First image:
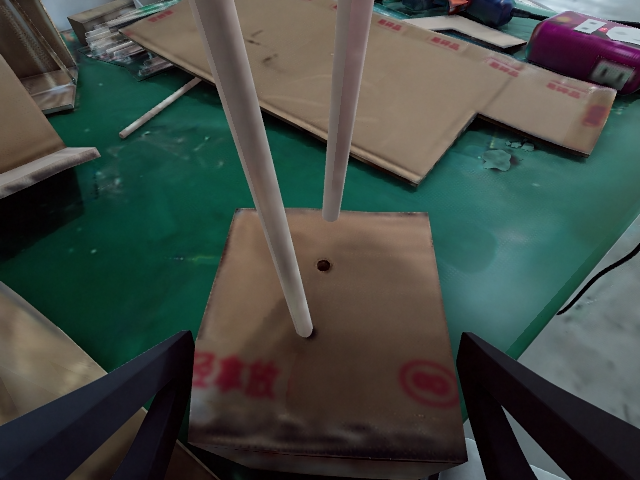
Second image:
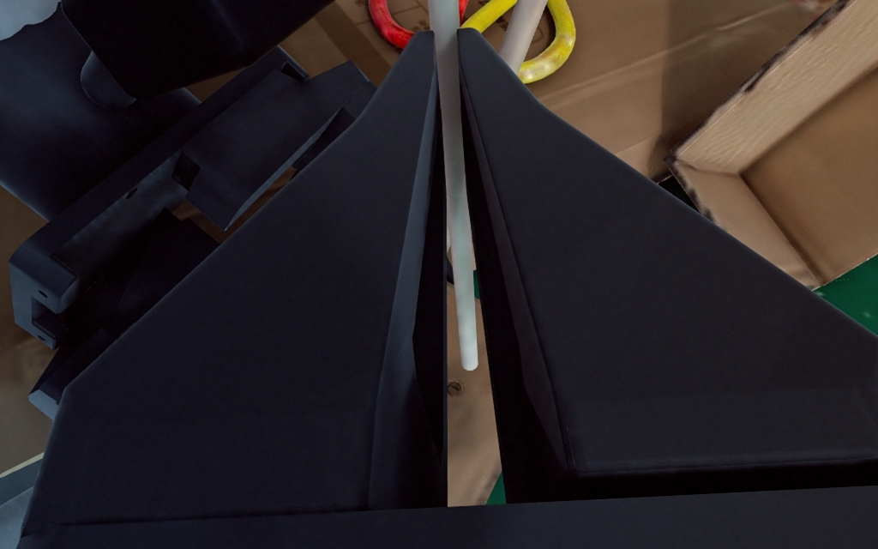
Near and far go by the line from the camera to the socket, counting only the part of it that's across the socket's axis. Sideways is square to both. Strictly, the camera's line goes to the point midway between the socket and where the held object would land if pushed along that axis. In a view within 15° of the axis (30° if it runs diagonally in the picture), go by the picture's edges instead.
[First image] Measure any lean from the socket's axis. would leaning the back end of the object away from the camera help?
yes

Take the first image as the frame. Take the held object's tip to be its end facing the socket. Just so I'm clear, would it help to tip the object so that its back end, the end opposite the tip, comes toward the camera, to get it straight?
No

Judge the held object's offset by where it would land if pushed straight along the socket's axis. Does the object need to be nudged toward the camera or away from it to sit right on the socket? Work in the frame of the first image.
Toward it

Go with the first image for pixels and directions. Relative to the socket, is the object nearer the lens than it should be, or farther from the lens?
Farther

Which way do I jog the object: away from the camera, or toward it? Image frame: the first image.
toward

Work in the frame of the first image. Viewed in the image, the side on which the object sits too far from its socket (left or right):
Right

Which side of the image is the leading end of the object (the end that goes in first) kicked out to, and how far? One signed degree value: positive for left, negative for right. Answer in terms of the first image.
3°

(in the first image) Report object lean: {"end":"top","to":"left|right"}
{"end":"top","to":"right"}

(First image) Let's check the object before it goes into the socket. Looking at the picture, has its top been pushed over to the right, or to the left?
Right
